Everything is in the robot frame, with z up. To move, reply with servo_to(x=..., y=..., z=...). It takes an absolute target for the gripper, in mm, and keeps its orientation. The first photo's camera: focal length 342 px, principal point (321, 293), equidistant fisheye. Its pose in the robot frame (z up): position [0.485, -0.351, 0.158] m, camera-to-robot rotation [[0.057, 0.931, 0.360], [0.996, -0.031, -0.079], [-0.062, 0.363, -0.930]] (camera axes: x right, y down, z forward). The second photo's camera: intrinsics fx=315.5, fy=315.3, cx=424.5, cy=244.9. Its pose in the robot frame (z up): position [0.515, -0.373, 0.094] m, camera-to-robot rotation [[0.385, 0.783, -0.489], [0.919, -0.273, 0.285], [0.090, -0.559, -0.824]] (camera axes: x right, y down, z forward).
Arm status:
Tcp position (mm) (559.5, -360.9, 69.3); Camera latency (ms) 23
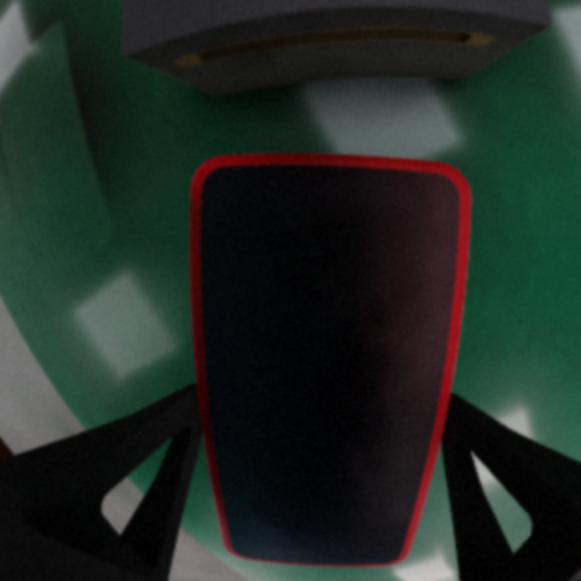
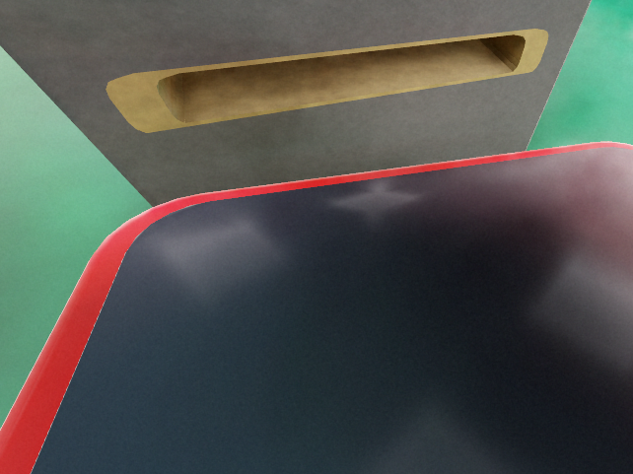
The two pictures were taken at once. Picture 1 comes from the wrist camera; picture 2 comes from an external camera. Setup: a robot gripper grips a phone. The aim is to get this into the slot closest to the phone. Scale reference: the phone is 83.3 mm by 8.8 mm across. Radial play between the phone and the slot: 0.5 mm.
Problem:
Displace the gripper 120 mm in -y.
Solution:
servo_to(x=559.5, y=-480.9, z=69.3)
